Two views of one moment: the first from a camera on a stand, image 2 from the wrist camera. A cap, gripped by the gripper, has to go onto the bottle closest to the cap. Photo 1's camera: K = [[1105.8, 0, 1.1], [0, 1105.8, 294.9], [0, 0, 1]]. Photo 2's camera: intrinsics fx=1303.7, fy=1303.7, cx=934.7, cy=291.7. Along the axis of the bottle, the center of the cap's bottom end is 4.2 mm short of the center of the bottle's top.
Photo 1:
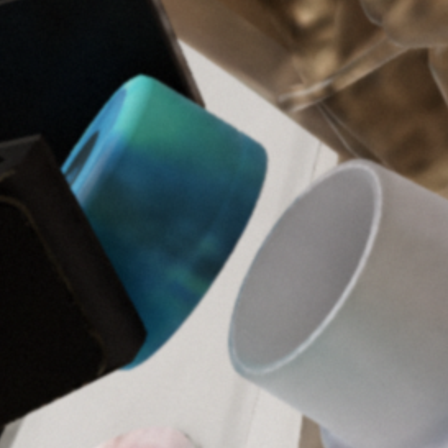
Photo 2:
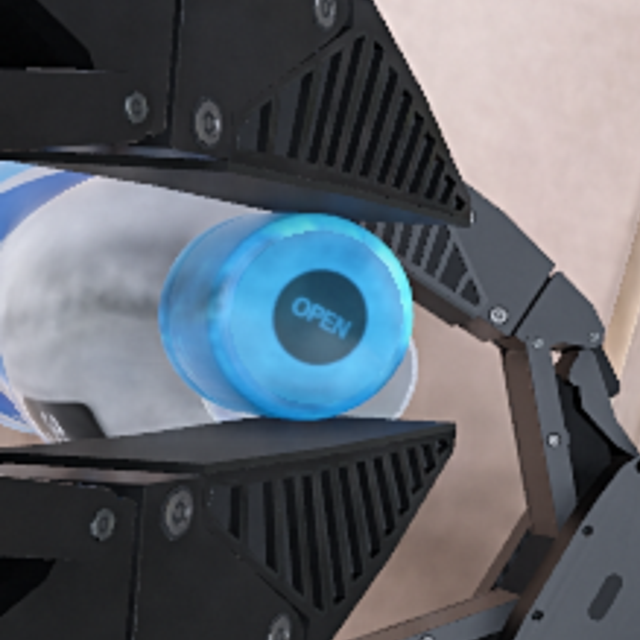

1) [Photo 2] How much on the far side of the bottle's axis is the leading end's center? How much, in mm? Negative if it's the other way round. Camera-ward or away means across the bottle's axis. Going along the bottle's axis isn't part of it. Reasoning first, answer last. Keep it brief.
Photo 2: leading end at (266, 313), bottle at (349, 375)
Photo 1: leading end at (188, 258), bottle at (301, 268)
Let g be the gap along the axis, d the offset away from photo 2's camera, and s the offset downward in photo 2
s ≈ -5.5 mm
In photo 2 it looks -14.3 mm out along the axis: 0.51 g + 0.86 d + 0.02 s = -14.3
In photo 1 it looks 11.6 mm out along the axis: 0.91 g - 0.34 d - 0.21 s = 11.6
Solving: g = 4.3 mm, d = -19.1 mm
Answer: -19.1
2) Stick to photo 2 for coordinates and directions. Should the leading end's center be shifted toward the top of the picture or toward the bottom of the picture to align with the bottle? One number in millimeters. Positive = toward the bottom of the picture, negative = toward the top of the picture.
5.5
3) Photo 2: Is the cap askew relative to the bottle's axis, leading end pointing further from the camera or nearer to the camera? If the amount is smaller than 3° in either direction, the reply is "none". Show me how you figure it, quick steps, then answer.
If it were straight, the cap would be seen about 27° from end-on
It's seen about 25° from end-on
Its tail end leans 27 - 25 = 2° nearer to the camera, so its leading end points further from the camera
Answer: none
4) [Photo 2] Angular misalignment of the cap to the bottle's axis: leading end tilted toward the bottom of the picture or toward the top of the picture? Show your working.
Leading end at (266, 313)
10 mm back along its center line: (297, 315)
If it were straight, that would be at (299, 322)
The difference has a component of 6.4 px toward the top of the picture
At about 6.83 px/mm, that's 6.4 / 6.83 = 0.9 mm
Its tail end leans asin(0.9 / 10) = 5° that way, so its leading end points toward the bottom of the picture
Answer: down
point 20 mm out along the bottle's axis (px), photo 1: (132, 174)
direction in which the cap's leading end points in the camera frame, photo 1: [0.85, 0.52, 0.11]
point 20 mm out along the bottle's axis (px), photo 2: (416, 396)
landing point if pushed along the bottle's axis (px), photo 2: (252, 309)
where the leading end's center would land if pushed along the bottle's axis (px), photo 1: (218, 275)
